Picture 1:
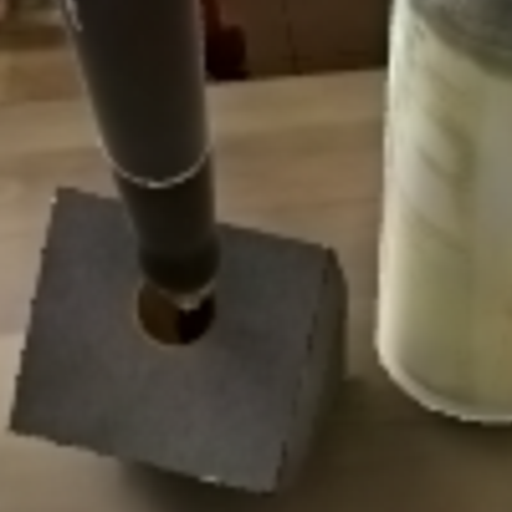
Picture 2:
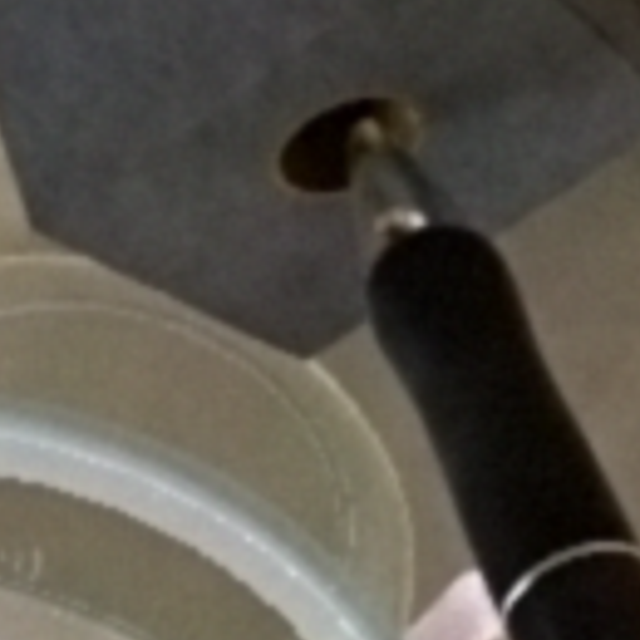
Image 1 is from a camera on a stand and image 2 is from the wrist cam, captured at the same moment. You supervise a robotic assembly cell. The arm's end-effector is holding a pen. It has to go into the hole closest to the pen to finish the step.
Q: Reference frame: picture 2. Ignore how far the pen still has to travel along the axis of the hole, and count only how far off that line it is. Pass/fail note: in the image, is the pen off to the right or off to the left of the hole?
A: Off to the right
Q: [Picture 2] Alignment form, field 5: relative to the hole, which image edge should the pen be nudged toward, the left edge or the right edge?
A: Left edge
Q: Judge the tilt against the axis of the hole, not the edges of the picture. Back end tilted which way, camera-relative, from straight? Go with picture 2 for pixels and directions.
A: Toward the camera.
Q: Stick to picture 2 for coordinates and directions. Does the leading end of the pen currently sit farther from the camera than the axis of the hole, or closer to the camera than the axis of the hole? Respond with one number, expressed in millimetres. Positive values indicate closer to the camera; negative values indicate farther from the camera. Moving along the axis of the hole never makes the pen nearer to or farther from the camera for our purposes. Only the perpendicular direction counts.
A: 1.9
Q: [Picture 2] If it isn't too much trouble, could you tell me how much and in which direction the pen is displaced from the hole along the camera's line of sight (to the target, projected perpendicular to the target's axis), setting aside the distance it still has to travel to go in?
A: 1.9 mm toward the camera
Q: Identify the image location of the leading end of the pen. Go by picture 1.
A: (189, 302)
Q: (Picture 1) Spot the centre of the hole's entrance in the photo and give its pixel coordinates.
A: (175, 307)
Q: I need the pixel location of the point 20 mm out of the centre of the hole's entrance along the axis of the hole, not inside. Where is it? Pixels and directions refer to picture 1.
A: (140, 289)
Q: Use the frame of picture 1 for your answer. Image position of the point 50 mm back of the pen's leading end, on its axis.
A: (157, 143)
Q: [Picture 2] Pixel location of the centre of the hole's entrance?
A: (349, 146)
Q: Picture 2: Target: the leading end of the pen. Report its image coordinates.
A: (363, 131)
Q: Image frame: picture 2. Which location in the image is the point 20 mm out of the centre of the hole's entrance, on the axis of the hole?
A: (430, 339)
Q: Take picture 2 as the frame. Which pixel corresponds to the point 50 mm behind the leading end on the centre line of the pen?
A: (567, 574)
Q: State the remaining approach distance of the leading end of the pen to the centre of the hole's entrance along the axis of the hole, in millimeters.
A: 0.4 mm
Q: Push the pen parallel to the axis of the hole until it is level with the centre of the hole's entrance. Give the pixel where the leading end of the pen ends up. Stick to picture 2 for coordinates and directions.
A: (362, 127)
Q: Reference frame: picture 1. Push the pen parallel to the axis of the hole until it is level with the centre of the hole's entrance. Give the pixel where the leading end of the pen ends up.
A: (189, 302)
